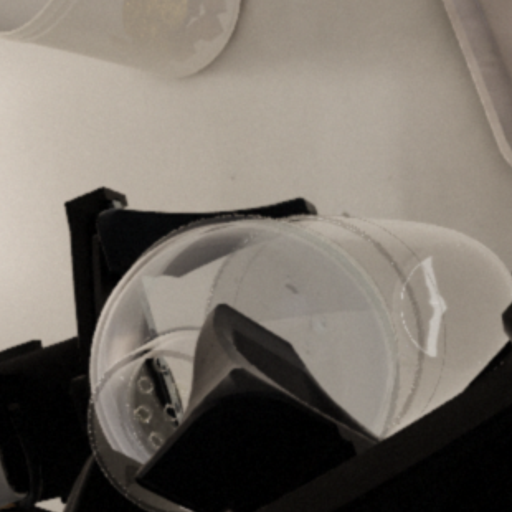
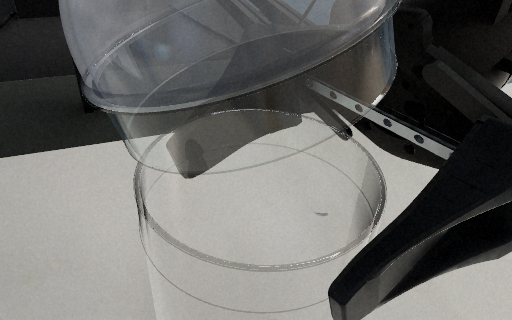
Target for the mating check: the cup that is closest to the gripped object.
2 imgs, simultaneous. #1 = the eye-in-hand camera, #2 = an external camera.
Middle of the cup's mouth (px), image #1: (305, 340)
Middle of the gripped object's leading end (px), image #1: (262, 351)
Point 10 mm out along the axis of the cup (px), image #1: (290, 343)
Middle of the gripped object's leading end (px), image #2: (253, 86)
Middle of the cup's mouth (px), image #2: (260, 170)
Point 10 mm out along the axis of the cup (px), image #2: (262, 146)
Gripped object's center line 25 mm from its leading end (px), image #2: (226, 2)
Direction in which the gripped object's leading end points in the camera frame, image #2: [0.28, 0.78, 0.56]
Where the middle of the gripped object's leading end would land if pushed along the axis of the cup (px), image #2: (249, 172)
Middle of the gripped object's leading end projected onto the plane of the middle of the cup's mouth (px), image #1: (316, 340)

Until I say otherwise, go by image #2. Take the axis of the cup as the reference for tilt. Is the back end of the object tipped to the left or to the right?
left

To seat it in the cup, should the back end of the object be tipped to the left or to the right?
right

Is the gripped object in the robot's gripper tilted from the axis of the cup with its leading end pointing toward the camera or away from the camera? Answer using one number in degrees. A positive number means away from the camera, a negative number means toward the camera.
0

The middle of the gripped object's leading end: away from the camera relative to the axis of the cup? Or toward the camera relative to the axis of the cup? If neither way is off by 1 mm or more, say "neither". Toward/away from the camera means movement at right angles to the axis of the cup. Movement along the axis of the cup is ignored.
Toward

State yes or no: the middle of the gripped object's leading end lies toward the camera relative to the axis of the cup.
Yes
